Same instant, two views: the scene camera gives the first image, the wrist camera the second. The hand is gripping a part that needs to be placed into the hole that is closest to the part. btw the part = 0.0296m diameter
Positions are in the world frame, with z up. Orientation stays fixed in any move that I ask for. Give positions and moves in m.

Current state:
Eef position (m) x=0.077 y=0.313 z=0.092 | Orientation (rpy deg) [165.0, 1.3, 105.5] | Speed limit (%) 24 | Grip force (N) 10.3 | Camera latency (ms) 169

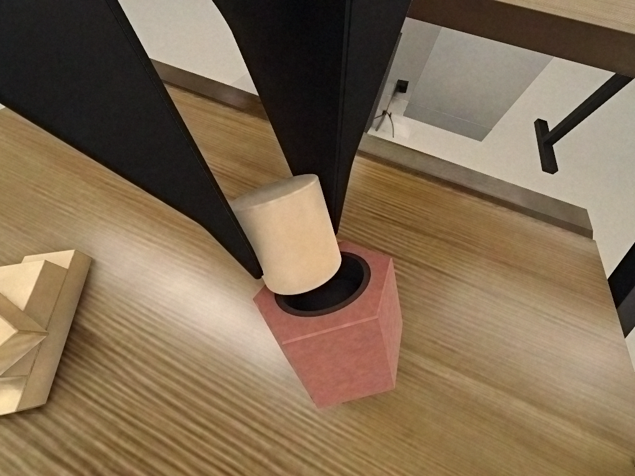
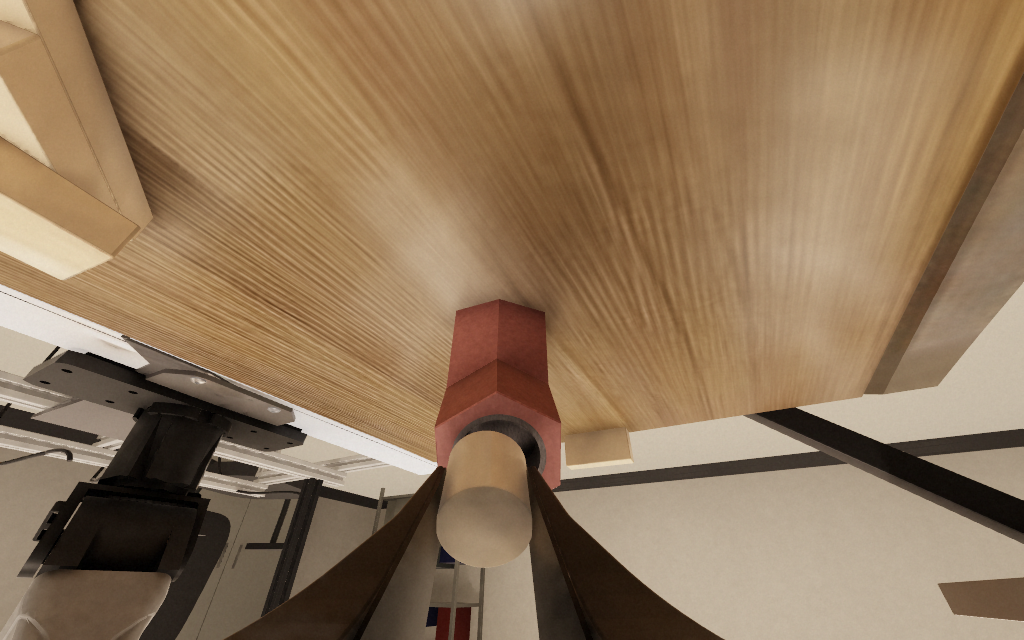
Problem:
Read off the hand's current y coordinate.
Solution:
0.313

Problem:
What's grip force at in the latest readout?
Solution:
10.3 N
